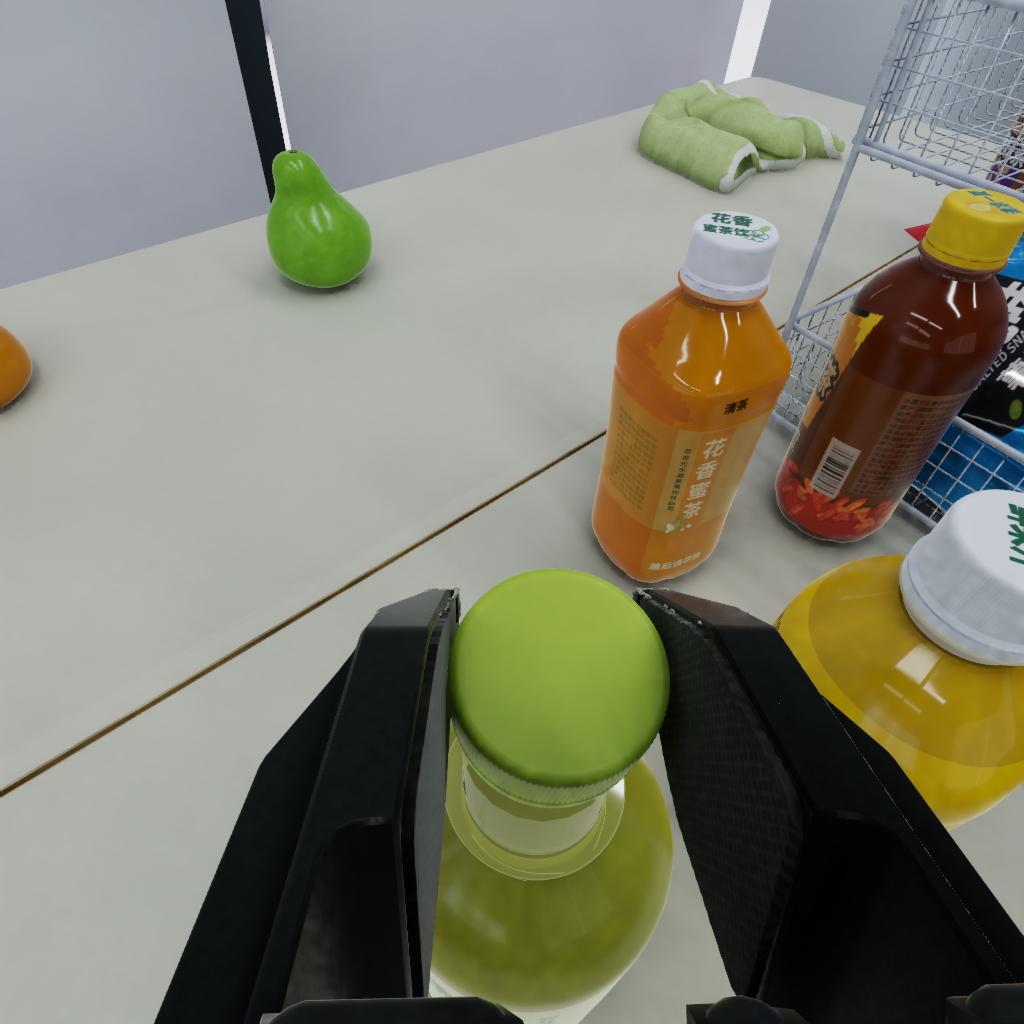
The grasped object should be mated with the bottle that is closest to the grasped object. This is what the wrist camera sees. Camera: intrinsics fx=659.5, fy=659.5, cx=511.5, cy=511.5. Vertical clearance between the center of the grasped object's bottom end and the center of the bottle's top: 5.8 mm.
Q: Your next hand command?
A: Swing the grasped object's rear end 2.1° left and 11.4° away from the camera, pivoting on its bottom. Shift the grasped object 0.6 mm left and 3.2 mm toward the camera. Then guide it straight on.

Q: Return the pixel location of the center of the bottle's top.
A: (540, 738)

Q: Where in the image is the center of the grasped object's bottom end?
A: (549, 703)

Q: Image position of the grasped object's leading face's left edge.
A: (454, 686)

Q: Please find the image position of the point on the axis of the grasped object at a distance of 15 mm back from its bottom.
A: (557, 673)

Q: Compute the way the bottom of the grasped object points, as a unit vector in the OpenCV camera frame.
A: [-0.03, 0.51, 0.86]

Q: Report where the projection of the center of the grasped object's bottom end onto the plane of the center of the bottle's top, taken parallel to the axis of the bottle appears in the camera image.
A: (546, 719)

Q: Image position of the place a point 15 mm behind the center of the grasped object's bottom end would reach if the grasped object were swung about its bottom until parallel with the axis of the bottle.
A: (556, 651)
